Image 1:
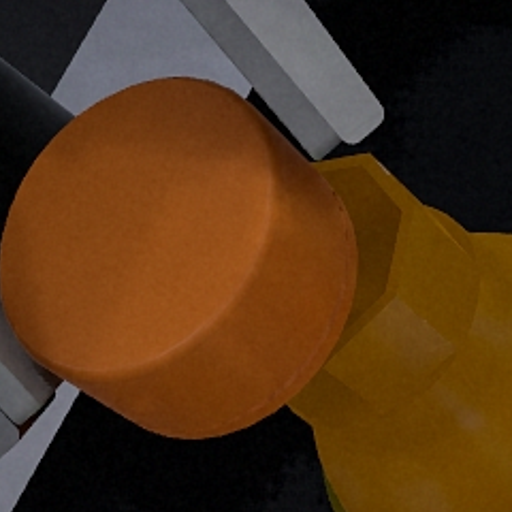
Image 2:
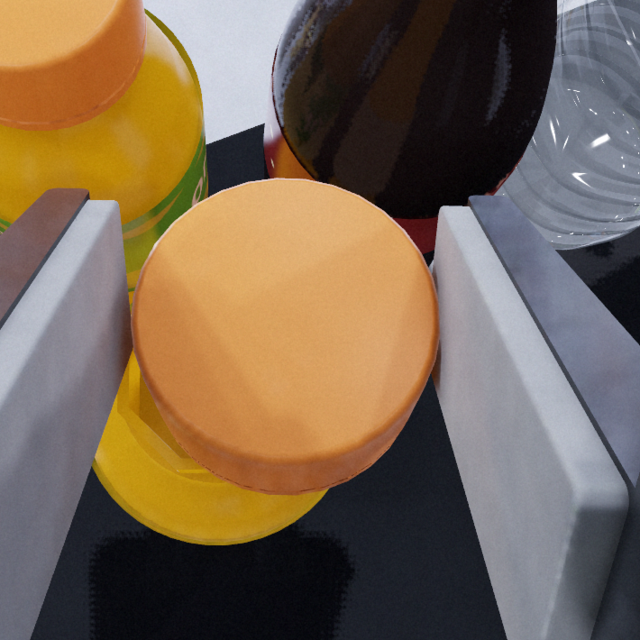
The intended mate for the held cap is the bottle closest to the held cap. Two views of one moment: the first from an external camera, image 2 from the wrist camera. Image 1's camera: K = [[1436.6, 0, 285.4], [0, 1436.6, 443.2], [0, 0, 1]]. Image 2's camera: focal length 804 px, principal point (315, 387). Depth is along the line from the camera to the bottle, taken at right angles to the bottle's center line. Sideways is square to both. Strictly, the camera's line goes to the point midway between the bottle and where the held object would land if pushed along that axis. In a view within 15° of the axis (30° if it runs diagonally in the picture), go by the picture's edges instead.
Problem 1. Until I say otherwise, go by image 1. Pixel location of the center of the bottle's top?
(306, 262)

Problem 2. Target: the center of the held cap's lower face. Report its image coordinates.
(219, 293)

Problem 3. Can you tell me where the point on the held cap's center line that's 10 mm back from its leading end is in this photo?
(169, 254)

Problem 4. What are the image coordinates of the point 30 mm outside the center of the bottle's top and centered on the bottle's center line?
(120, 112)

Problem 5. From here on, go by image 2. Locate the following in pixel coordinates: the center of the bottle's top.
(217, 371)

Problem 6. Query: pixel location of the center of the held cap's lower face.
(286, 365)

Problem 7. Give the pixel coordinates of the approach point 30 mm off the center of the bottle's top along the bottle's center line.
(214, 319)

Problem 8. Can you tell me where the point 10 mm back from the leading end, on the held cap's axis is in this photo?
(286, 336)

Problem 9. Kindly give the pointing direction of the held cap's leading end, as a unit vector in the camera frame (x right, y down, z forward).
[-0.04, 0.29, 0.96]

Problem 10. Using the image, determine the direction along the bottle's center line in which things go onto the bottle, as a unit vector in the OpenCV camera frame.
[-0.11, 0.14, 0.98]

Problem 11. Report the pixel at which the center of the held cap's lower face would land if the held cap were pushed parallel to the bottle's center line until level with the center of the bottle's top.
(283, 372)

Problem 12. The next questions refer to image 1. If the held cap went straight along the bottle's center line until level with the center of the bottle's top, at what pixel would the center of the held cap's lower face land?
(250, 316)

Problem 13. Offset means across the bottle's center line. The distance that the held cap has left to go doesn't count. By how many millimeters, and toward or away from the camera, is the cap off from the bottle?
2 mm away from the camera.

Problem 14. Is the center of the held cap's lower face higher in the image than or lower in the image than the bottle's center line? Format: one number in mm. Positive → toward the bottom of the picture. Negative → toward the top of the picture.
8

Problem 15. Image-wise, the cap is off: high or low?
Low

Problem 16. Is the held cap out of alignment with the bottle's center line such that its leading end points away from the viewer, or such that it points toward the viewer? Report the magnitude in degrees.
10° away

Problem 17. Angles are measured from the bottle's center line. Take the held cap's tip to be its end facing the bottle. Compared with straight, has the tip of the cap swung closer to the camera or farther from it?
farther

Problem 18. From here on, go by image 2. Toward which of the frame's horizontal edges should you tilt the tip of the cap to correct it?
Toward the top edge
